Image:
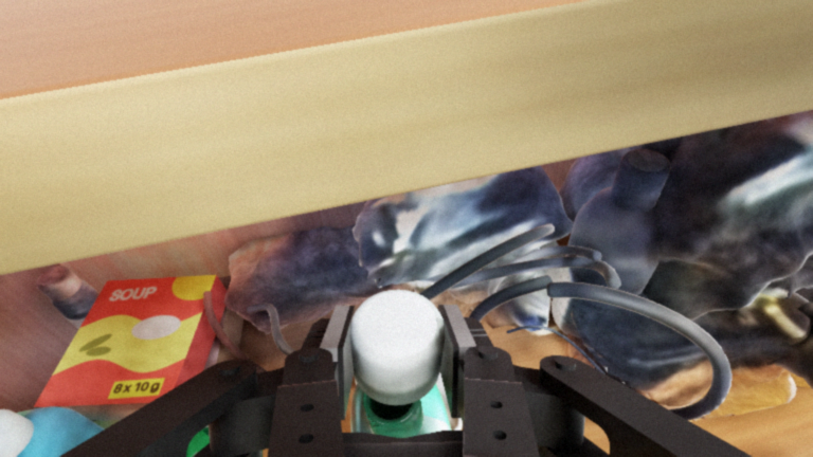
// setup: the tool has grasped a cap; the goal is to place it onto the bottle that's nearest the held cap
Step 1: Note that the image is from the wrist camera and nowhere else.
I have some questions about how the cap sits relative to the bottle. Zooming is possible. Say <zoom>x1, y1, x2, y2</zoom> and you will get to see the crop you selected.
<zoom>310, 267, 500, 457</zoom>
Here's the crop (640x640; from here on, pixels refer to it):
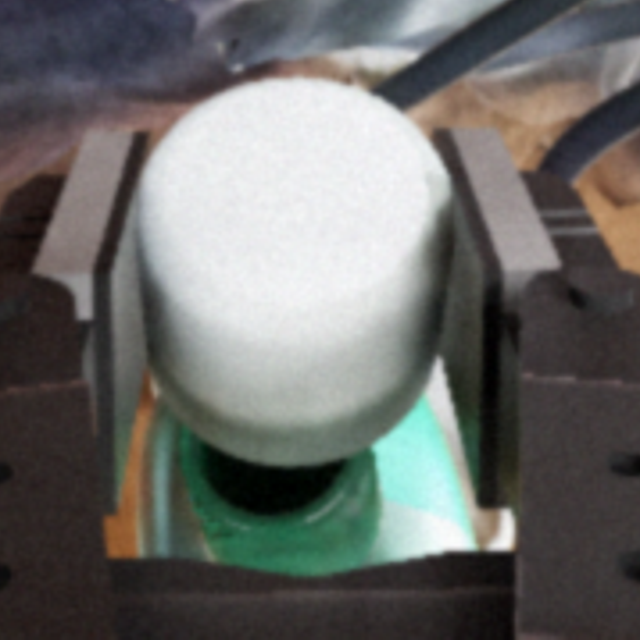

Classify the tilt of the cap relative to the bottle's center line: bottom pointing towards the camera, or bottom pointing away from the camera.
towards

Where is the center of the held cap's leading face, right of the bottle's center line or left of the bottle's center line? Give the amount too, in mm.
right, 4.8 mm

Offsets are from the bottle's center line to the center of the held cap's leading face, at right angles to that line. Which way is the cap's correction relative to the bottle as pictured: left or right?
Left

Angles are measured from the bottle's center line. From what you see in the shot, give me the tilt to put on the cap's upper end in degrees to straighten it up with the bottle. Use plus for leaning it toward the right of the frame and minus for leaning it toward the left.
-7°

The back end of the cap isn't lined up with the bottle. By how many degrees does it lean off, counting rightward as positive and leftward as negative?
+7°

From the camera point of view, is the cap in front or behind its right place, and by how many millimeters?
Behind, 0.9 mm

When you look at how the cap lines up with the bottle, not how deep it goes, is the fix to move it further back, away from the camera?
No

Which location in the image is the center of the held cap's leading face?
(292, 324)

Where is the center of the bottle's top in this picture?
(273, 435)

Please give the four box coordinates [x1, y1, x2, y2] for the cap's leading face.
[144, 203, 439, 465]

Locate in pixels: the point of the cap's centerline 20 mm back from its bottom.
(295, 212)

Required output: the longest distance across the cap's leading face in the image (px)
295 px

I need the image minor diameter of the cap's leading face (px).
262 px

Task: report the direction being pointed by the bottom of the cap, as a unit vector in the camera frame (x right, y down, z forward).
[-0.03, 0.75, 0.66]

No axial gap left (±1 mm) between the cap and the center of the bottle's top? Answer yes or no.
no

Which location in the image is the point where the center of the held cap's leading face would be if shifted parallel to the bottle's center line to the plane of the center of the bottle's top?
(311, 418)

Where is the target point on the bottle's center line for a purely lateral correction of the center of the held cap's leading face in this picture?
(249, 343)
